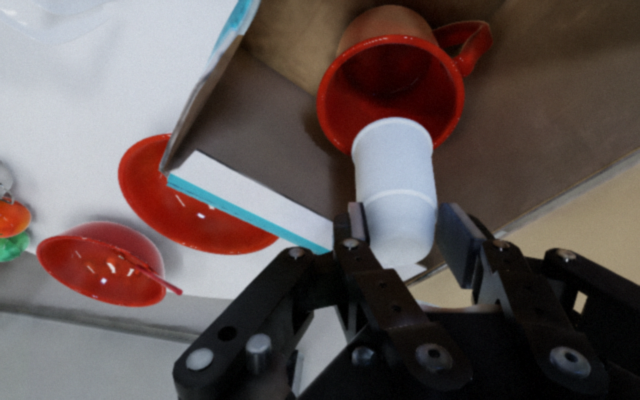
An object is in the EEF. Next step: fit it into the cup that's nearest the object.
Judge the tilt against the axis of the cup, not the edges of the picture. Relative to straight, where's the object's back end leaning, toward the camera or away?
It's leaning away from the camera.
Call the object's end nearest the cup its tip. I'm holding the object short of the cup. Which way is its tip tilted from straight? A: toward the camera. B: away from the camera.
A
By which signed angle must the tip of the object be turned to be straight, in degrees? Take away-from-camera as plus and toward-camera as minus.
+2°
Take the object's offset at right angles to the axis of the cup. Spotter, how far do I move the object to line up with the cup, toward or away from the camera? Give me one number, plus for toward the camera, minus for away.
+7.2 mm
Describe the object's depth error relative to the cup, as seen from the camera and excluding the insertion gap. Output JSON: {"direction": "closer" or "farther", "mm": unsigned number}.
{"direction": "farther", "mm": 7.2}
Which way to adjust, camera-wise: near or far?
Near.
